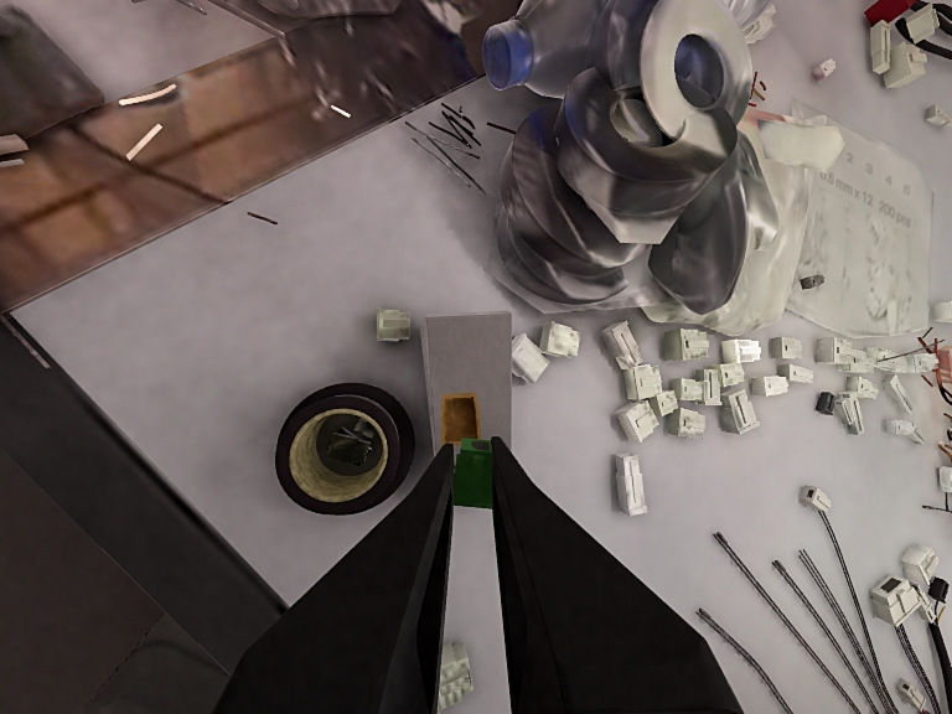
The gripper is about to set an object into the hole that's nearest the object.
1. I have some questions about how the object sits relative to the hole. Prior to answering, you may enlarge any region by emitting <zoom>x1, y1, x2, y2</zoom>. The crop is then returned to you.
<zoom>400, 370, 550, 520</zoom>
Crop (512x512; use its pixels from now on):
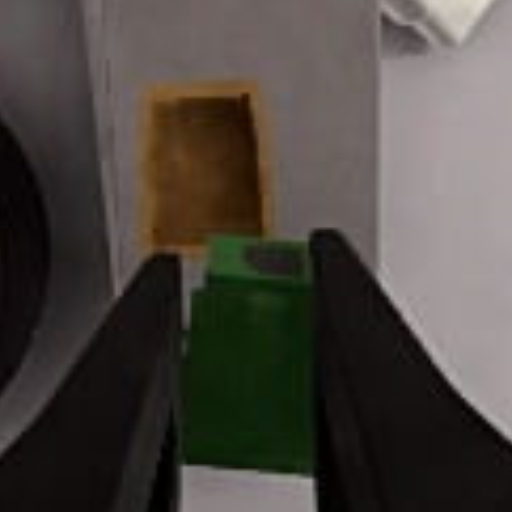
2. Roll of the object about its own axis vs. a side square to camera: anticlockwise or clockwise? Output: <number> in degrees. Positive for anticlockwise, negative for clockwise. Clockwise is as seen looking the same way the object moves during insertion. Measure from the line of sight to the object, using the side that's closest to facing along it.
-8
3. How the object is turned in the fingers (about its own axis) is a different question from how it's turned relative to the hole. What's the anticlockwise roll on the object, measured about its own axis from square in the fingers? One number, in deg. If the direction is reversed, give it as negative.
-8
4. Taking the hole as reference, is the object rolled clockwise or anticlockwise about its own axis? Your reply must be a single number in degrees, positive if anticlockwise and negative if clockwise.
-9
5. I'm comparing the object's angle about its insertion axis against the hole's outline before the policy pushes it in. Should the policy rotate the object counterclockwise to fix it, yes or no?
Yes.
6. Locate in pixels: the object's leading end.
[255, 323]
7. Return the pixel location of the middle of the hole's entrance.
[205, 172]
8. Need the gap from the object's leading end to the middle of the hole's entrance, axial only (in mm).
35.9
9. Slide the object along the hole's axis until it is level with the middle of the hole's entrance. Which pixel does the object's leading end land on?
[228, 170]
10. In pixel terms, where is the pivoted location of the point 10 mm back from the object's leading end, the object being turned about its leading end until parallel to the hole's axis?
[266, 384]
